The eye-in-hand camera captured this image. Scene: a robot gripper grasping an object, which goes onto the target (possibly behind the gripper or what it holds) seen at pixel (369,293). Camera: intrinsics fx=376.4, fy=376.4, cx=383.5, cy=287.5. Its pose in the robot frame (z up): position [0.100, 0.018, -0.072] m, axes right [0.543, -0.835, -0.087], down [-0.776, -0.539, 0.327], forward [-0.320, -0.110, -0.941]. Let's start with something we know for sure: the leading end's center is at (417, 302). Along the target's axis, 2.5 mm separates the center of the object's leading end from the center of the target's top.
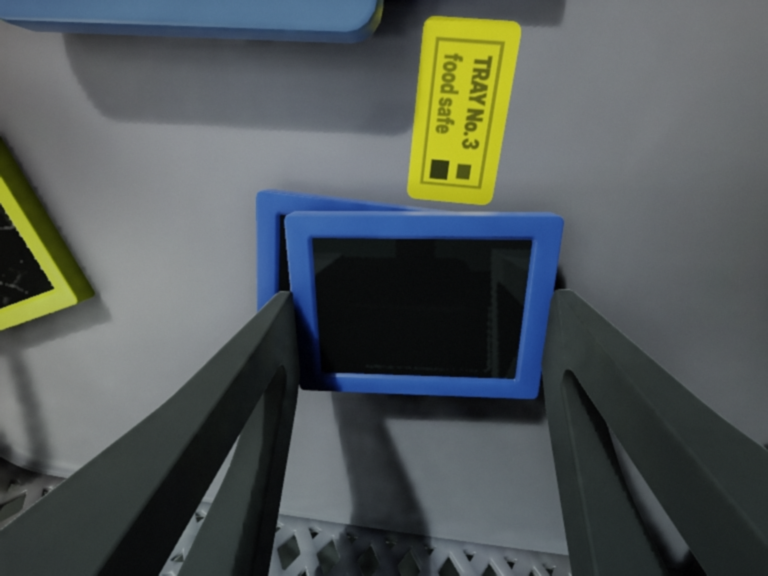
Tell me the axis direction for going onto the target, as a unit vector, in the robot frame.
[0.00, 0.00, -1.00]
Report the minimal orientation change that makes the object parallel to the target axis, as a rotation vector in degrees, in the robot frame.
[-1, 0, 0]
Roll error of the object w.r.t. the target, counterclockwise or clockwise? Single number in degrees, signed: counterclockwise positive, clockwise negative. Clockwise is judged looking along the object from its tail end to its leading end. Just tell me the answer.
6.7
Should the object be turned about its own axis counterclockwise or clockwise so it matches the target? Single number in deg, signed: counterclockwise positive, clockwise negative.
-6.7
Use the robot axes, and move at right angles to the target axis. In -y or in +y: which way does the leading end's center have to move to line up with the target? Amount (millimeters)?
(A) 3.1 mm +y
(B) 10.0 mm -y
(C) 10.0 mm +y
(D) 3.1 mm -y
C
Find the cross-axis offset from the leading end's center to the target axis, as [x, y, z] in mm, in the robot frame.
[-5.4, 10.0, 0.0]
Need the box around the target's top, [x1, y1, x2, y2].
[253, 188, 507, 386]
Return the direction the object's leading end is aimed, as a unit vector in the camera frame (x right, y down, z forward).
[0.07, -0.33, 0.94]
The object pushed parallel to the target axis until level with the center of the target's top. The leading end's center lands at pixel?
(417, 298)
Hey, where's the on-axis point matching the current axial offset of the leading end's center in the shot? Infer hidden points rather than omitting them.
(367, 297)
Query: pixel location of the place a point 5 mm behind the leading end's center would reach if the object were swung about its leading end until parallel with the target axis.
(417, 311)
